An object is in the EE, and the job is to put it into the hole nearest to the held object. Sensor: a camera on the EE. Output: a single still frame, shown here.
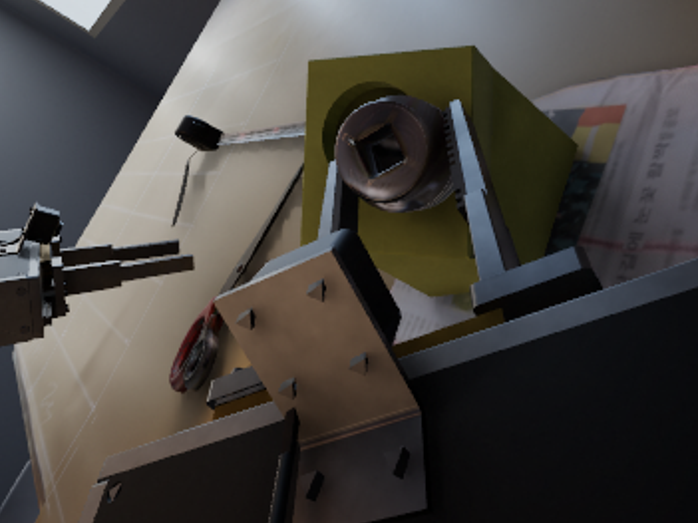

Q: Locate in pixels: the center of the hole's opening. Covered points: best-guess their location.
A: [369, 134]

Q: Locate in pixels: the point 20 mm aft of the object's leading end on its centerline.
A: [397, 154]

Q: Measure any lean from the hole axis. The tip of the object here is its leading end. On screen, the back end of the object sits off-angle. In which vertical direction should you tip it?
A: Up

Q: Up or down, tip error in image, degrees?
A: Up 3°

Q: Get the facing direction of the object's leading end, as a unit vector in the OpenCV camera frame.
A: [0.37, 0.02, 0.93]

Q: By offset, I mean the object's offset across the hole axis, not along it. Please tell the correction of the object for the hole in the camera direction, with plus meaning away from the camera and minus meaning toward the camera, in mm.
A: +22.6 mm

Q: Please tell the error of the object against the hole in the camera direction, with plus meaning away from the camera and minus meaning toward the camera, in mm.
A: -22.6 mm

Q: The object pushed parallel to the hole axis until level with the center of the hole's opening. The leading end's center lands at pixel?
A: [415, 157]

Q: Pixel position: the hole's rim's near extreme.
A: [417, 150]

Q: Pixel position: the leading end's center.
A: [413, 156]

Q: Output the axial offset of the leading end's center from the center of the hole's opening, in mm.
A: 2.5 mm

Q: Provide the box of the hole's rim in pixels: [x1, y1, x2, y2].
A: [322, 81, 420, 188]

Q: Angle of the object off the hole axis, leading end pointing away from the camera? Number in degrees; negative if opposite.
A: +3

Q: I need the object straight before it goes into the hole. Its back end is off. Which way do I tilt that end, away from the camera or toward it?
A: Away from the camera.

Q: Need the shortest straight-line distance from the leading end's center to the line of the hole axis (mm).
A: 22.8 mm
